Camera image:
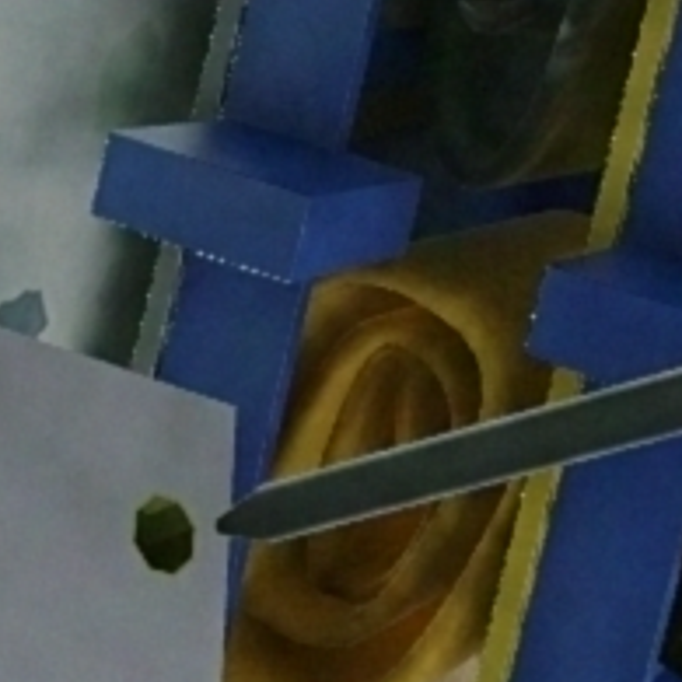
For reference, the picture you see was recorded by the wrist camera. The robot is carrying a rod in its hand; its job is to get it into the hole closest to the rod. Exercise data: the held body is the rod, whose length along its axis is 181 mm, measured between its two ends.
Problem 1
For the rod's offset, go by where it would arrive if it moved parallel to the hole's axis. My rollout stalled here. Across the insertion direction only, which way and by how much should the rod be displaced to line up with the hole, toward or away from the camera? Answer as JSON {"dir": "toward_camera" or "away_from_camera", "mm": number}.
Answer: {"dir": "away_from_camera", "mm": 4}

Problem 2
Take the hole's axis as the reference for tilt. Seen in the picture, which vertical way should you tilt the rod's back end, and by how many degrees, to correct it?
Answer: Up, 4°

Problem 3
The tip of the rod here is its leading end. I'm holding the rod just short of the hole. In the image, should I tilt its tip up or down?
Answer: Down

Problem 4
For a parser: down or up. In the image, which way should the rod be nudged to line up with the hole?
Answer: up

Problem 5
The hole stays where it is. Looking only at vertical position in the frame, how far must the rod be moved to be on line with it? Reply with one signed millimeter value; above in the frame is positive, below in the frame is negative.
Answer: +1 mm
